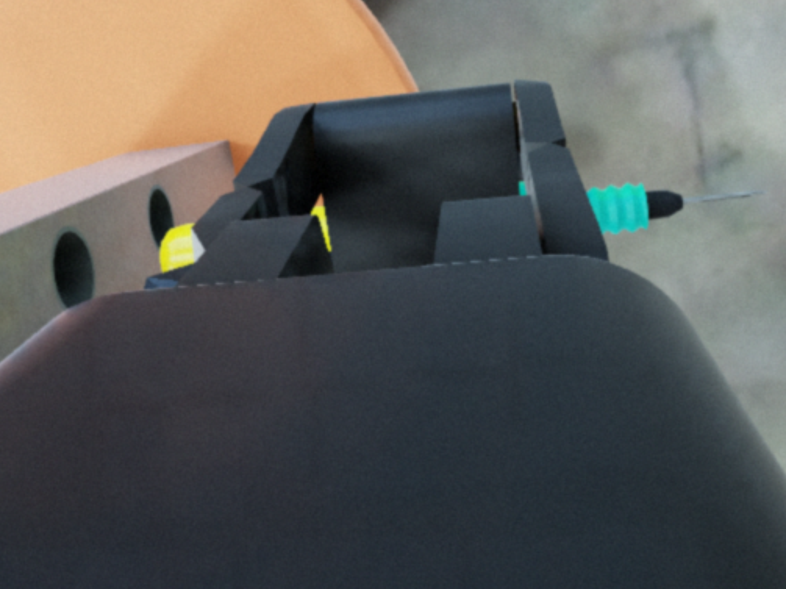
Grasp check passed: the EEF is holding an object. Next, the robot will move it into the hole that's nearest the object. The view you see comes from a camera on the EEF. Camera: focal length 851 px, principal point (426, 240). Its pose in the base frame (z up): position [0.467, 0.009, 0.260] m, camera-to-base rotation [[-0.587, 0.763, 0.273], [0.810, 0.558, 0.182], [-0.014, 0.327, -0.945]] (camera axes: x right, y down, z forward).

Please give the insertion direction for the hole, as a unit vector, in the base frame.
[0.68, -0.73, 0.00]
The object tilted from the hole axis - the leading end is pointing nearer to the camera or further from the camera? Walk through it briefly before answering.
If it were straight, the object would be seen about 70° from end-on
It's seen about 68° from end-on
Its back end leans 70 - 68 = 2° nearer to the camera, so its leading end points further from the camera
Answer: further
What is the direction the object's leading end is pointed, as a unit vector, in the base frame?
[0.69, -0.72, -0.03]
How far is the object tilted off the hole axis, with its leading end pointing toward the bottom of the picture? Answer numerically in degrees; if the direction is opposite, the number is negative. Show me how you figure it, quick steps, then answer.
Leading end at (167, 261)
50 mm back along its center line: (385, 236)
If it were straight, that would be at (386, 236)
The difference has a component of 0.0 px toward the bottom of the picture
At about 4.51 px/mm, that's 0.0 / 4.51 = 0.0 mm
Its back end leans asin(0.0 / 50) = 0° that way
Answer: 0
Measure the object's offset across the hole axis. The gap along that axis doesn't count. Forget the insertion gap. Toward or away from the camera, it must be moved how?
Away from the camera
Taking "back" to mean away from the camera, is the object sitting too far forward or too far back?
too far forward
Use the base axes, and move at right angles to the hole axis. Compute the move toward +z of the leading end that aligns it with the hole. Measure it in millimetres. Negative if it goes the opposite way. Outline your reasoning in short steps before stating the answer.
Move toward the bottom of the picture ≈ 0.0 mm, along [0.69, 0.65, 0.31]
Move further from the camera ≈ 3.9 mm, along [0.23, 0.21, -0.95]
z: 0.0 × 0.31 + 3.9 × -0.95 = -3.7 mm
Answer: -3.7
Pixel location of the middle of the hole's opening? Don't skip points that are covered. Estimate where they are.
(74, 272)
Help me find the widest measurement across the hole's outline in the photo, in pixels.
82 px
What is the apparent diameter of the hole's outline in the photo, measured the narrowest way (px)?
39 px
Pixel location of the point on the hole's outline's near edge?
(54, 274)
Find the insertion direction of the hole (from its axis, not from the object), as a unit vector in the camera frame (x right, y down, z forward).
[-0.99, 0.11, 0.05]
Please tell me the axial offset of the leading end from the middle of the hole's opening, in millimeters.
23.5 mm
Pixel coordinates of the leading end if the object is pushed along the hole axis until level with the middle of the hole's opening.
(66, 273)
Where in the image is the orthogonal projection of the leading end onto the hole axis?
(173, 260)
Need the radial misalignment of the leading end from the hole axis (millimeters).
3.9 mm
